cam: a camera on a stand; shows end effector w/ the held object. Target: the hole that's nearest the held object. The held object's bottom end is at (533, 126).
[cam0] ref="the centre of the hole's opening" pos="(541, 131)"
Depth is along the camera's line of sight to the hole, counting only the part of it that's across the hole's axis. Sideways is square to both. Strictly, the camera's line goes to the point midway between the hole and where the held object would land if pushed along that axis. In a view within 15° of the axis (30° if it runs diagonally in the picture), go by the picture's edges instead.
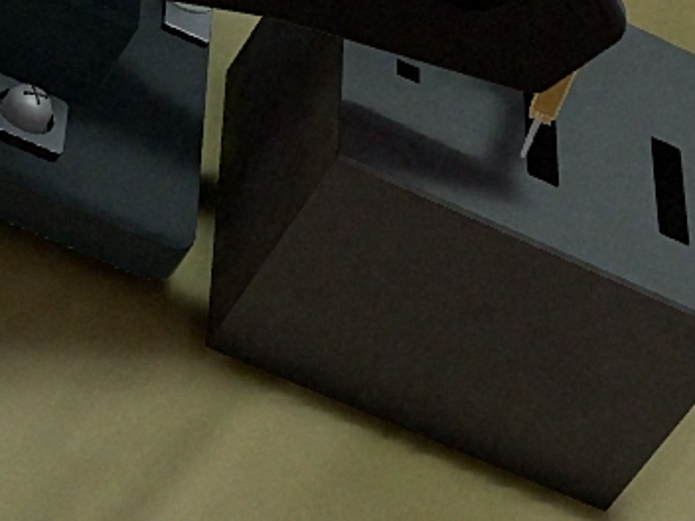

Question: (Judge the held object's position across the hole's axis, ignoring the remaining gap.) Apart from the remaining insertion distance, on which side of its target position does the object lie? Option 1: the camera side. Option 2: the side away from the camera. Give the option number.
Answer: 1

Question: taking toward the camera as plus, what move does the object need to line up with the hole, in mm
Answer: -2.9 mm

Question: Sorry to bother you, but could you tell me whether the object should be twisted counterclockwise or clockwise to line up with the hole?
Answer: Counterclockwise

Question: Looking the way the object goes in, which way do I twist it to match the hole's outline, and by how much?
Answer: Counterclockwise, 13°

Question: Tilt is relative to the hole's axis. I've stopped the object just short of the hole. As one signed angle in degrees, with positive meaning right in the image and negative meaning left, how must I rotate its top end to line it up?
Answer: 10°

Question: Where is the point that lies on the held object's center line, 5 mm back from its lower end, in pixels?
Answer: (547, 94)

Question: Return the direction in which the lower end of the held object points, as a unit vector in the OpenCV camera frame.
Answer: [-0.34, 0.73, 0.59]

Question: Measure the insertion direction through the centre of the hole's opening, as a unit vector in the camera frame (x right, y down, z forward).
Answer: [-0.51, 0.67, 0.54]

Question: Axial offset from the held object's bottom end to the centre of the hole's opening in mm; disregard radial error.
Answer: 1.7 mm

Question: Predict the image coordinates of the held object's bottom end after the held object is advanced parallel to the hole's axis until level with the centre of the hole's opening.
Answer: (526, 136)

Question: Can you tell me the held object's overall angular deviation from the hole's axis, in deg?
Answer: 11 degrees
